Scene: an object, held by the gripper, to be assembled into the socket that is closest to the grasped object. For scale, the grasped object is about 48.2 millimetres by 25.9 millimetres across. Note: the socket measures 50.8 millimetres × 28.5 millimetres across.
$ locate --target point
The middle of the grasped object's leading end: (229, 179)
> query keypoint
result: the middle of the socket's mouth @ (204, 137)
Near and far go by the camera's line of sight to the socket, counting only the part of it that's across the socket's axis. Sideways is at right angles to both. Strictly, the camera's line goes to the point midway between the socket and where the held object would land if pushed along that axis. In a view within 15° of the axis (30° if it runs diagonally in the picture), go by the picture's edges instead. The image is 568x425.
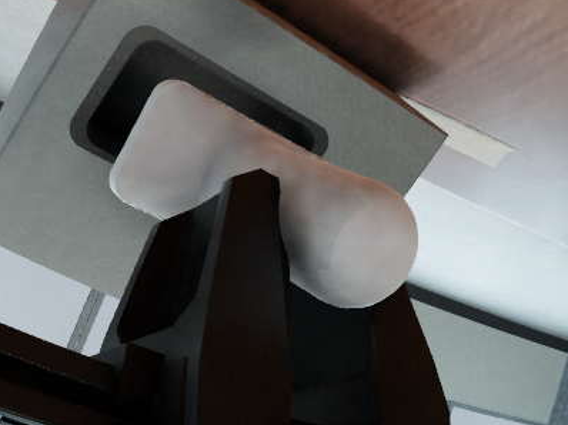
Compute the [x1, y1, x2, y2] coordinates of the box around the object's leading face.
[100, 70, 340, 272]
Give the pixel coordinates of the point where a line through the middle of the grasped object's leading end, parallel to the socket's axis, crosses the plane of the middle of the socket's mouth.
(210, 142)
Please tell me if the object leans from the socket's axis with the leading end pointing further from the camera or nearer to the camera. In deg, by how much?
further, 8°
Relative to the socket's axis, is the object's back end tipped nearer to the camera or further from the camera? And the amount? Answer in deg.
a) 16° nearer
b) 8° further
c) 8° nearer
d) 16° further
c
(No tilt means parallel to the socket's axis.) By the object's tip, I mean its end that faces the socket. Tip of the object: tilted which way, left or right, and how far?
15° to the left
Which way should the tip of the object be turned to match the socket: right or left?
Right
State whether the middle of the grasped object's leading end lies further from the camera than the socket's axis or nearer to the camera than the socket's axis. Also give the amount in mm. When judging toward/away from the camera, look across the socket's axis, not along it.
further, 2 mm
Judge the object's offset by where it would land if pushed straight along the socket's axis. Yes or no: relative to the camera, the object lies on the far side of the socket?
Yes
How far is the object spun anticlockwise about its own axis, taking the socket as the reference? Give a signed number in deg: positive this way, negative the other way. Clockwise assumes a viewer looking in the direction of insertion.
0
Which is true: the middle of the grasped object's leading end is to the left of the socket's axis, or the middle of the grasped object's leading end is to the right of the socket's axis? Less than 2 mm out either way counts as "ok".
ok
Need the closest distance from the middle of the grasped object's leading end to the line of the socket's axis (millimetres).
2 mm
